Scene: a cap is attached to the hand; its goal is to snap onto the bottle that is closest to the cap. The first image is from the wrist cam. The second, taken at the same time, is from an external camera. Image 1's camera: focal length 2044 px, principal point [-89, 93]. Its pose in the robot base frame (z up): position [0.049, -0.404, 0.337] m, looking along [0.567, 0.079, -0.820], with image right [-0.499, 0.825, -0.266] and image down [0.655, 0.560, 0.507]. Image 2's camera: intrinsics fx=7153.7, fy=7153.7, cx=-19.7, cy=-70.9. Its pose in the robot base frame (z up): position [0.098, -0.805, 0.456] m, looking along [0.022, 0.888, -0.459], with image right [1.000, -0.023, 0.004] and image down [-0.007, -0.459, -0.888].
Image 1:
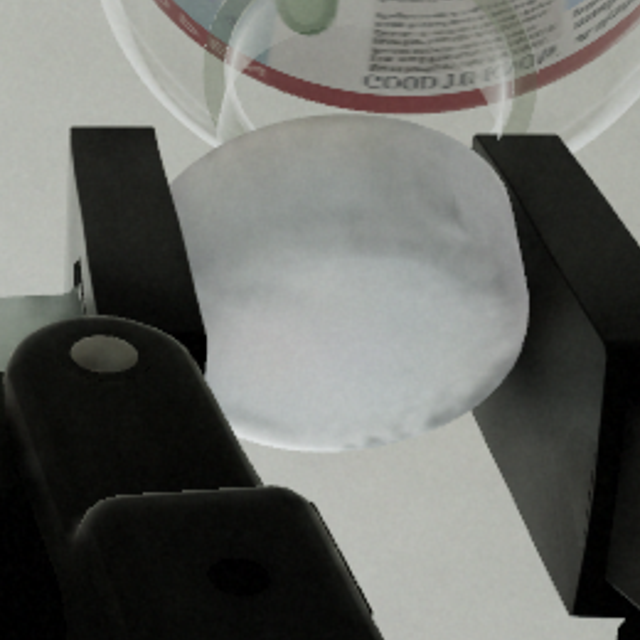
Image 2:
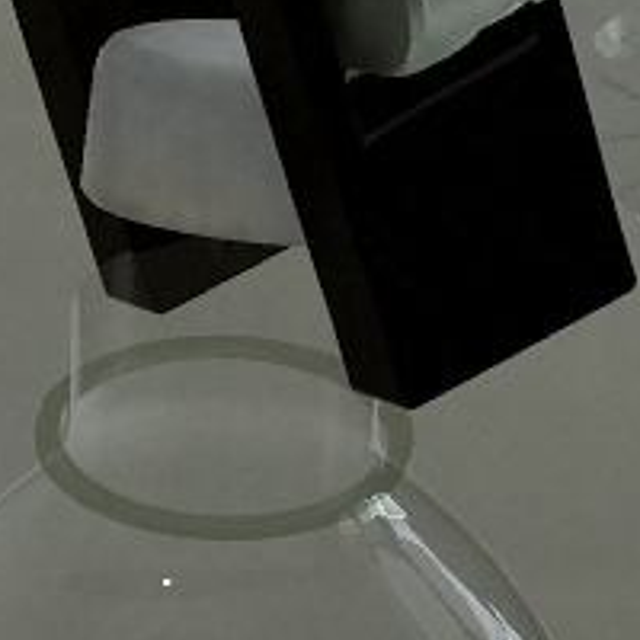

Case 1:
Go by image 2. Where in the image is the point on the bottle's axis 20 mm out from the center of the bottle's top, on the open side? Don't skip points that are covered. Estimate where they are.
[232, 68]

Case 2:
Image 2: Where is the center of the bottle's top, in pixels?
[226, 312]

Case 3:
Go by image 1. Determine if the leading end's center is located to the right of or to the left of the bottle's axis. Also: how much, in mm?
1.1 mm left

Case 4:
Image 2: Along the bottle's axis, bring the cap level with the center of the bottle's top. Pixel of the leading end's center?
[274, 306]

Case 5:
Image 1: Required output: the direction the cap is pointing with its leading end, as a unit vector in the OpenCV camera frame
[0.03, -0.71, 0.70]

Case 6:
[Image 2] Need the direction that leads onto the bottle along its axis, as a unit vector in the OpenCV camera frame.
[0.00, 0.89, 0.46]

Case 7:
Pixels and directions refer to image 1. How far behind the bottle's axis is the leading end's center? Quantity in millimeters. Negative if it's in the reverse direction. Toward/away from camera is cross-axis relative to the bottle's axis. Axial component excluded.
3.4

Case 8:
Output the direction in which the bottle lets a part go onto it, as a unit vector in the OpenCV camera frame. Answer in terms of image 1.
[0.27, -0.51, 0.82]

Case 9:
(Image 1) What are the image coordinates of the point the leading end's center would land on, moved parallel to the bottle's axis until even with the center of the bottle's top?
[335, 179]

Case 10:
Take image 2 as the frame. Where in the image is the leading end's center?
[277, 208]

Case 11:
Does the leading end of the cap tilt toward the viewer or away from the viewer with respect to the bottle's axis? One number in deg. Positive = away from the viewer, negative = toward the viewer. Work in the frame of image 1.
-14

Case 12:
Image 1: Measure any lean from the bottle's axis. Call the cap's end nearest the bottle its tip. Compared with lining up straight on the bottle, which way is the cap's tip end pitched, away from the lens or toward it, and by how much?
Toward the lens, 14°

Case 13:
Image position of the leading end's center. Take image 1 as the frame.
[325, 235]

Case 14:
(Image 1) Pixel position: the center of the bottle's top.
[355, 147]

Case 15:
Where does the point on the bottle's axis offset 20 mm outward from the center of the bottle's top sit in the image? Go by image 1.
[330, 292]

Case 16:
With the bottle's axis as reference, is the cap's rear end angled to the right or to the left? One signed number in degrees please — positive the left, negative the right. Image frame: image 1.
-14

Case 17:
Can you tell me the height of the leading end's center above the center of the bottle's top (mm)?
8.2
